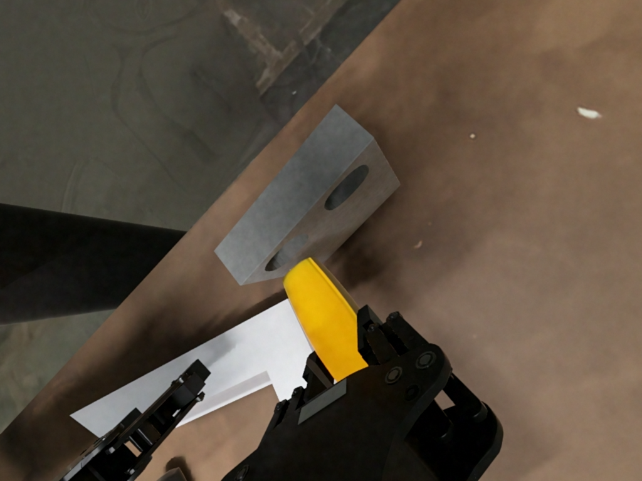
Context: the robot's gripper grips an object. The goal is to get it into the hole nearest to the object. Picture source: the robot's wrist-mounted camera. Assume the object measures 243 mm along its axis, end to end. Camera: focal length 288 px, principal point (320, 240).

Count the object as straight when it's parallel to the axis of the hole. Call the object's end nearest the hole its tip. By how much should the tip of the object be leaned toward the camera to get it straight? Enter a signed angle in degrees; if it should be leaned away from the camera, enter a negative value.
8.3°
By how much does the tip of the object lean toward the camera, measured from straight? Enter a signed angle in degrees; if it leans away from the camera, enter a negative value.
-8.3°
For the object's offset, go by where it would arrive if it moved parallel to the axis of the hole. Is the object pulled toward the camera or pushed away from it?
pushed
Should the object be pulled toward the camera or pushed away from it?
pulled
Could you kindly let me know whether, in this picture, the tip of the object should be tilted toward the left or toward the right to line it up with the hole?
The tip should be tilted toward the left.
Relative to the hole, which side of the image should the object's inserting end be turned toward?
Left
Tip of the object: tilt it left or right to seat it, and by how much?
Left by 6.7°
